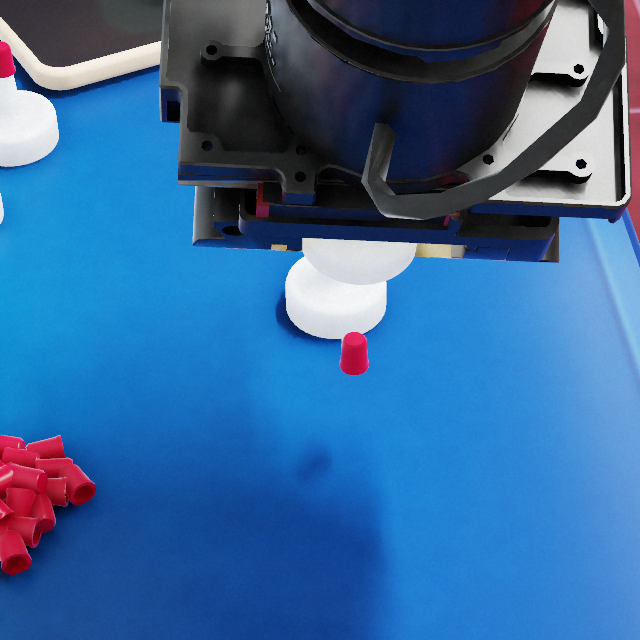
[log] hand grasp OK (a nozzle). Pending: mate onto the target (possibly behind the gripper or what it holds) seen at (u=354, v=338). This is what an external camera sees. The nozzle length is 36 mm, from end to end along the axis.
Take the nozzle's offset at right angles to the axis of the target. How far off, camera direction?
2.0 mm too close to the camera.
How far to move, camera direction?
2.0 mm away from the camera.
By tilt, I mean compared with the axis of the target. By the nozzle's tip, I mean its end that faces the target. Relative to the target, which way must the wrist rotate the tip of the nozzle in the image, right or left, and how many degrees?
Right, 4.8 degrees
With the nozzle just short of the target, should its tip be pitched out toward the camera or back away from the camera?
Out toward the camera
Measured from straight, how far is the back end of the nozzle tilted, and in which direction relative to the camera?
12.8°, toward the camera
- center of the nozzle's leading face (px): (358, 237)
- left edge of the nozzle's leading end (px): (298, 234)
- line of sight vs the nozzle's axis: 38.0°
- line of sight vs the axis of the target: 47.4°
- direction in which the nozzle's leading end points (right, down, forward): [-0.07, 0.57, 0.82]
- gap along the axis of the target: 38.7 mm
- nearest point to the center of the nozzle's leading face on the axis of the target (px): (354, 232)
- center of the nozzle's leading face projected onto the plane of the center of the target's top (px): (357, 343)
